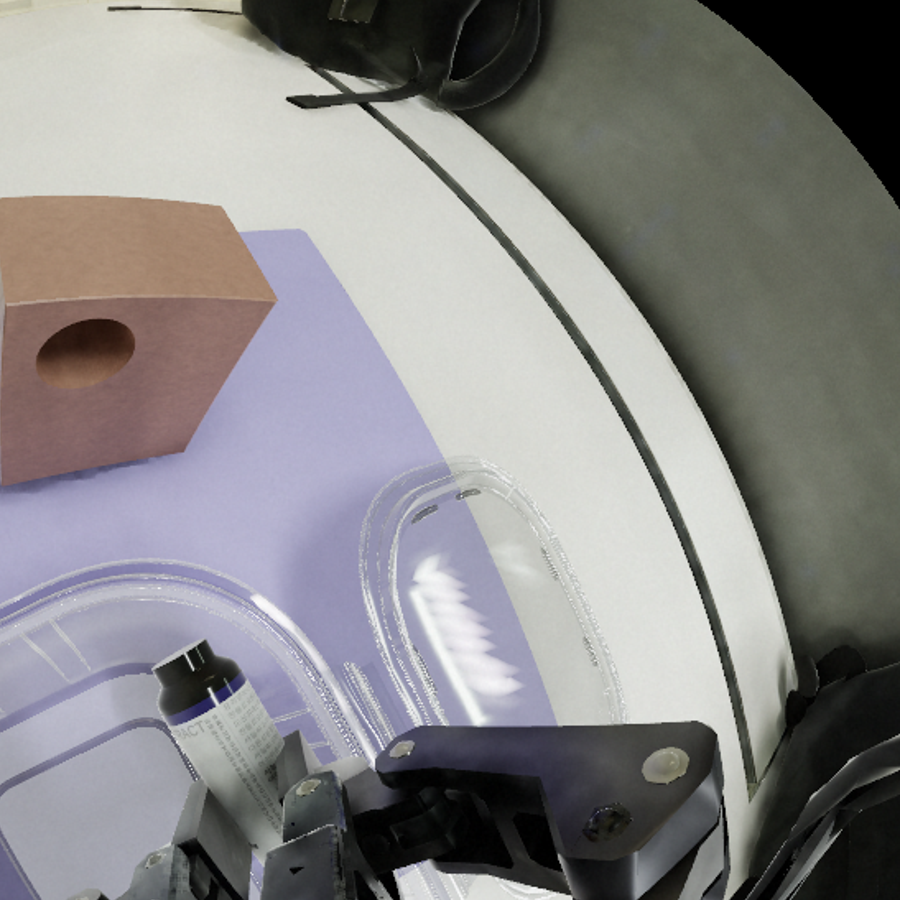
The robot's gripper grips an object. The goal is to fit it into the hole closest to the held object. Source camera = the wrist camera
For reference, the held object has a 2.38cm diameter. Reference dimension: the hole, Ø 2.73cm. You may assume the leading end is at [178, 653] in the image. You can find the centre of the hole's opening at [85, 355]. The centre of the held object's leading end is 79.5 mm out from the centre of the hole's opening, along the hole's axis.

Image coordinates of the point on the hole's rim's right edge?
[135, 340]

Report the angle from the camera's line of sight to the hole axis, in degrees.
49°

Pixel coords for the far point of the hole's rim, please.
[93, 384]

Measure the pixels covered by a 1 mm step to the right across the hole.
3.8

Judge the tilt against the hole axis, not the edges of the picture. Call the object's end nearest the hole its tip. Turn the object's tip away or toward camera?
away

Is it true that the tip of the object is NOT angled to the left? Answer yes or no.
no

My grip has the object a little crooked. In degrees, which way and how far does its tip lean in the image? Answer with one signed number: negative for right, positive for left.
9°

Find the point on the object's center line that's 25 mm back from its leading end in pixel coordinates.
[227, 735]

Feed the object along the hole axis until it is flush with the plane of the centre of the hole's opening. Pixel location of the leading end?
[92, 399]

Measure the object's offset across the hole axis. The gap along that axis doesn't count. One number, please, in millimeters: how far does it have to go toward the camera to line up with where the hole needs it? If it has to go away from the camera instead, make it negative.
+21 mm

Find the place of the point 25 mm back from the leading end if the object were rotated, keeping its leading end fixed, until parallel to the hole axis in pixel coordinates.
[215, 745]

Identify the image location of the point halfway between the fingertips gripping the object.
[263, 783]

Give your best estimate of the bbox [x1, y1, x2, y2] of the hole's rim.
[35, 318, 135, 388]
